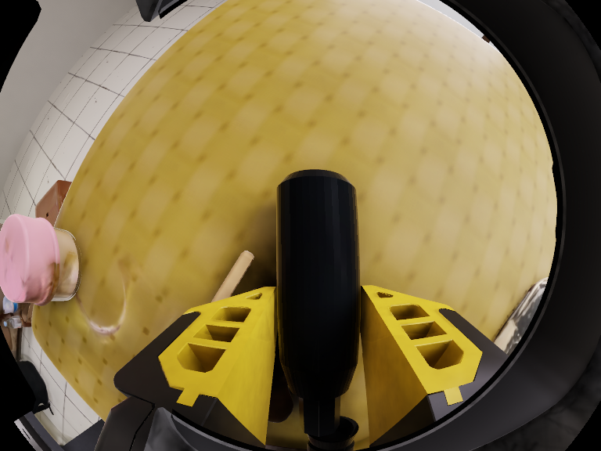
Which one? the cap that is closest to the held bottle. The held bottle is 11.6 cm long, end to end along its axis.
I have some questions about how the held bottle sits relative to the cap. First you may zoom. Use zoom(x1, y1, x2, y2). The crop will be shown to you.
zoom(220, 281, 390, 451)
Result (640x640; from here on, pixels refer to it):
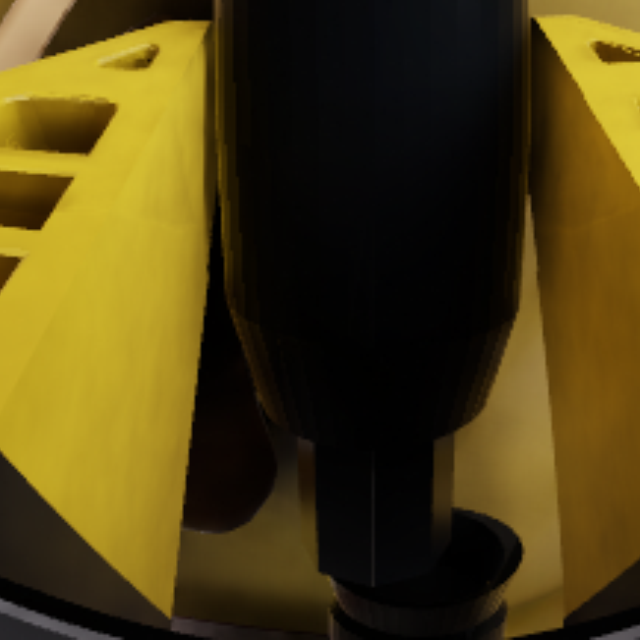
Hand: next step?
Shift the held bottle 6.3 mm right and 2.9 mm away from the camera. Then push it straight in.
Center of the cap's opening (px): (424, 554)
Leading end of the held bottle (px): (375, 543)
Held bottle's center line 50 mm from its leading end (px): (378, 198)
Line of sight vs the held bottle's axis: 51°
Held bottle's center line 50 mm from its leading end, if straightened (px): (385, 199)
